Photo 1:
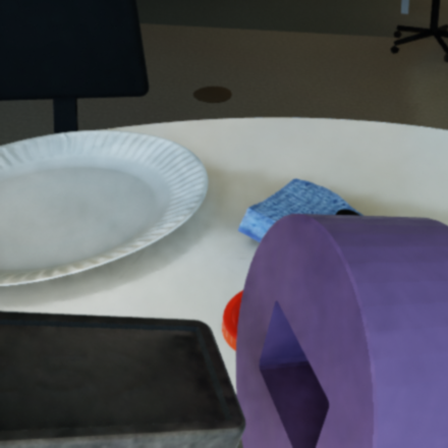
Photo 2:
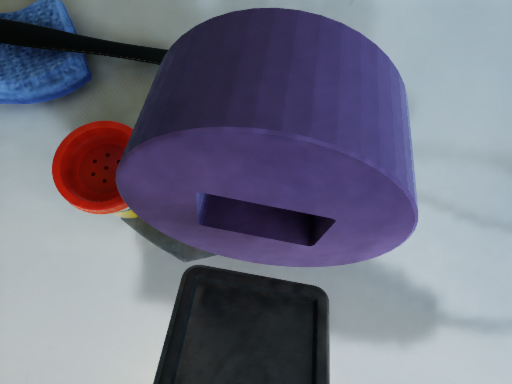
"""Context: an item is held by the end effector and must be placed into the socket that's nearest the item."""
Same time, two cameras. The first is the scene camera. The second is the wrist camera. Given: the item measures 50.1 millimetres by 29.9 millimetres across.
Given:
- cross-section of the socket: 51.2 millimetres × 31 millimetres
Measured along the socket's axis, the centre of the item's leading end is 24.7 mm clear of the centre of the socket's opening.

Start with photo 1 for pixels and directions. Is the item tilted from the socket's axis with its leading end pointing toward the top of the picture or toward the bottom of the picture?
down
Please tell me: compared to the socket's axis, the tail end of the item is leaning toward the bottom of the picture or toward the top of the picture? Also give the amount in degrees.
up, 5°
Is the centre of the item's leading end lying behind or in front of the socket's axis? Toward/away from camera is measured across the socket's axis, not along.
behind
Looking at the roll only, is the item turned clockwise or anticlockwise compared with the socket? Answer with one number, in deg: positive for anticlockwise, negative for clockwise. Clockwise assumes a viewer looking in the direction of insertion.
0
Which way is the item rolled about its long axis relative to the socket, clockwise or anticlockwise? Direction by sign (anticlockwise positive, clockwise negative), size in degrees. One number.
0
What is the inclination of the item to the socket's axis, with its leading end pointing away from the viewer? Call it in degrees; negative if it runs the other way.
5
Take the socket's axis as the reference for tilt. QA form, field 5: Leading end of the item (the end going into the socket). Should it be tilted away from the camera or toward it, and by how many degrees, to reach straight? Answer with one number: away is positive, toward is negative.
-5°
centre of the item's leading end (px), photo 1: [214, 405]
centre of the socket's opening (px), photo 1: [289, 382]
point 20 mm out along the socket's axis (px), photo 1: [231, 389]
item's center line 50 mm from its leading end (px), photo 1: [37, 411]
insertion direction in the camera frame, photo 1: [0.85, 0.04, 0.52]
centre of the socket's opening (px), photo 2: [260, 222]
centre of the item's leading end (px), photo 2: [252, 288]
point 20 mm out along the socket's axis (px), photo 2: [253, 271]
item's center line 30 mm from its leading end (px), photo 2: [240, 378]
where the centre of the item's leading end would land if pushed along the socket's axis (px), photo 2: [261, 227]
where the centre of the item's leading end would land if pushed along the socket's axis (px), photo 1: [287, 396]
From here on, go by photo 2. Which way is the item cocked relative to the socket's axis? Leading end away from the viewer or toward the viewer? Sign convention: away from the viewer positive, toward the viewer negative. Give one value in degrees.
7
